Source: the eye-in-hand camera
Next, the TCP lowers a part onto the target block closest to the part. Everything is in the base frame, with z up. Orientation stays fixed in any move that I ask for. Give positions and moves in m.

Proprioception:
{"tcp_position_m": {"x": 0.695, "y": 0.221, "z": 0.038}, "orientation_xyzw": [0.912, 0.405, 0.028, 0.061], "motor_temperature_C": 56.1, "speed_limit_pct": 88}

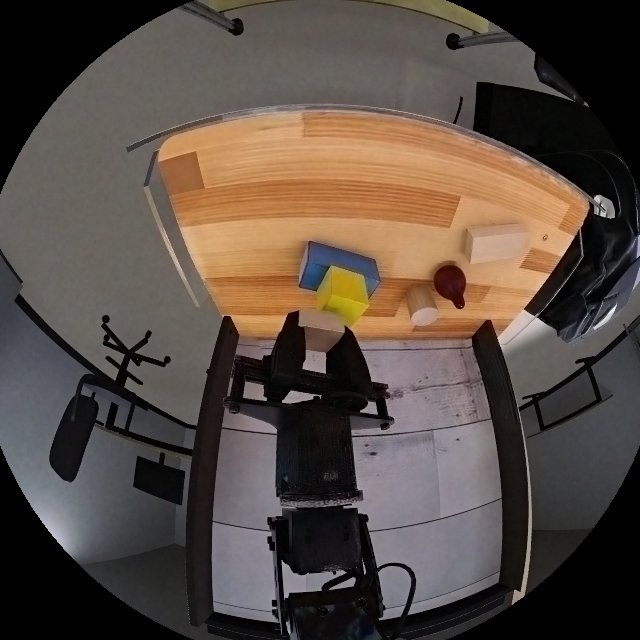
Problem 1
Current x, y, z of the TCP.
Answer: {"x": 0.695, "y": 0.221, "z": 0.038}
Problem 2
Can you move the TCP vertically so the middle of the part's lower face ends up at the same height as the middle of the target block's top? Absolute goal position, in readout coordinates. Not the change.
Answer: {"x": 0.695, "y": 0.221, "z": 0.034}
